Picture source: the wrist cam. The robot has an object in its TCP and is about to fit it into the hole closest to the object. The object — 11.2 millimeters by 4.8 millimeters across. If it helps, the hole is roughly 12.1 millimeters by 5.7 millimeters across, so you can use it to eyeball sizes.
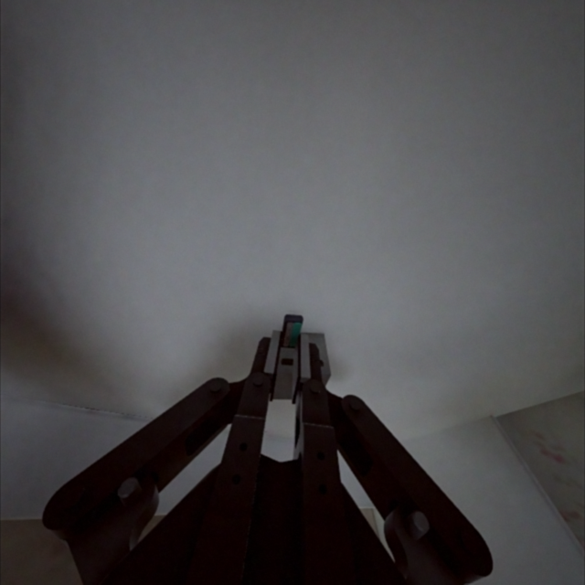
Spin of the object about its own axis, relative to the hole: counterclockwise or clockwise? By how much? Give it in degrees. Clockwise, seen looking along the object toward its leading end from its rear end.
clockwise, 2°

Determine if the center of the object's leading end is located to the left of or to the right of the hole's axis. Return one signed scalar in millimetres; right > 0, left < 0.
-3.0

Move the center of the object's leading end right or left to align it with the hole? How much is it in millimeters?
right, 3.0 mm

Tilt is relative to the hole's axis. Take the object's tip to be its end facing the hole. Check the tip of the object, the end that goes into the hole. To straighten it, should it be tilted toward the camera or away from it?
Toward the camera

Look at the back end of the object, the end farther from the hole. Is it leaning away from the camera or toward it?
Toward it

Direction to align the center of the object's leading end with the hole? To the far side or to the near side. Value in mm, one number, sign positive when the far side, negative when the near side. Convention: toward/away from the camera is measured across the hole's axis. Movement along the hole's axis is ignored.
-0.5

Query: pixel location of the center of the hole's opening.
(288, 361)

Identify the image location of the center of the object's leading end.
(287, 344)

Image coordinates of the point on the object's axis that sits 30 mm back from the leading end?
(292, 324)

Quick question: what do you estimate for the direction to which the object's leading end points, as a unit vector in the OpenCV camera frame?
[-0.11, 0.60, 0.79]

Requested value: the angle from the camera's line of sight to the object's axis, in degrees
24°

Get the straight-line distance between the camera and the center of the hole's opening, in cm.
17.8 cm

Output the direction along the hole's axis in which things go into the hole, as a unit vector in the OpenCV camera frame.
[-0.12, 0.74, 0.66]

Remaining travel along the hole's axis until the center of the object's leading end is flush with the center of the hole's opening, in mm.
21.2 mm

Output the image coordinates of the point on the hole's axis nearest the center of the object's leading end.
(291, 346)

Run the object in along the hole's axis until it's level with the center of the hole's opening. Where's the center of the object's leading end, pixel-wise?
(284, 360)
